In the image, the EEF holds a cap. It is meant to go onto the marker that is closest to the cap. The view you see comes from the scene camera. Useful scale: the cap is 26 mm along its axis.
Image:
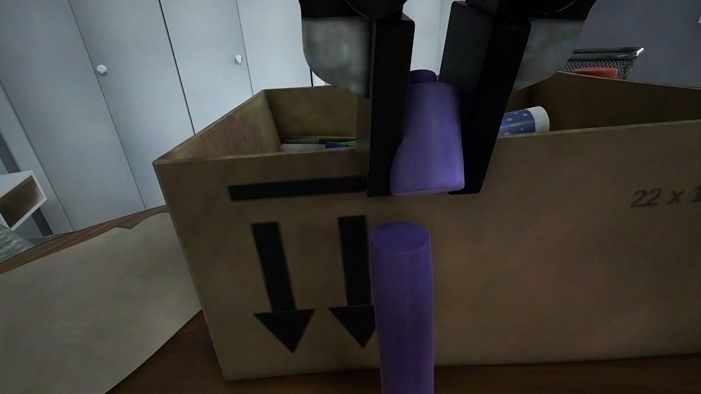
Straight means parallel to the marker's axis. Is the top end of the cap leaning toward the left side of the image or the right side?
Left side
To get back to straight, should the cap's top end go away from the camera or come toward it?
Toward
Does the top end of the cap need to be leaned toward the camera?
Yes
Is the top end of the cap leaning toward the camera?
No
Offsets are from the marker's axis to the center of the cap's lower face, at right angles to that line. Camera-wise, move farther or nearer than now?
Farther
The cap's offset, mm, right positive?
6.5 mm
